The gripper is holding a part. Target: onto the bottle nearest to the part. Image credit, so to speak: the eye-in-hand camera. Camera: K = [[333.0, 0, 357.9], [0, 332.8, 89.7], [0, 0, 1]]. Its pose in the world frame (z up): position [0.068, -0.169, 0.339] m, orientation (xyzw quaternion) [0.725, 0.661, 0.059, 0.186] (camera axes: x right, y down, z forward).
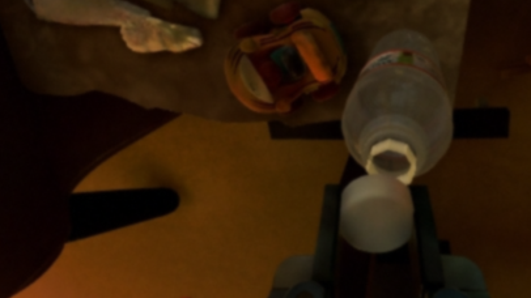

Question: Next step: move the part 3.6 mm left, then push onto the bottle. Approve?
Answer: Not yet. That move goes the wrong way. Swing the part's back end 8.3° left, pivoting on its leading end. Shift the part 3.6 mm right. Then guide it straight on.
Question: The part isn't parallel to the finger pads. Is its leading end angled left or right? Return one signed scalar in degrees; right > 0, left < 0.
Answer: -0.8
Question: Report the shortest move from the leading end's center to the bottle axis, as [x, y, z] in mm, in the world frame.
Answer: [1.7, 3.3, 0.0]
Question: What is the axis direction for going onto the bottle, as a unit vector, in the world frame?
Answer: [0.00, 0.00, -1.00]
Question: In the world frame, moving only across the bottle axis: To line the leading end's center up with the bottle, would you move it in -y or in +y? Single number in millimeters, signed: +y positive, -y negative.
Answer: 3.3
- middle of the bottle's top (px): (390, 168)
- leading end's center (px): (376, 204)
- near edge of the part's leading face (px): (380, 173)
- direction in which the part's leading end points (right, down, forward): [0.02, -0.37, 0.93]
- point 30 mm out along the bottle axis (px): (384, 215)
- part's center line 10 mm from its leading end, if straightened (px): (373, 223)
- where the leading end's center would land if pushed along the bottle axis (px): (382, 165)
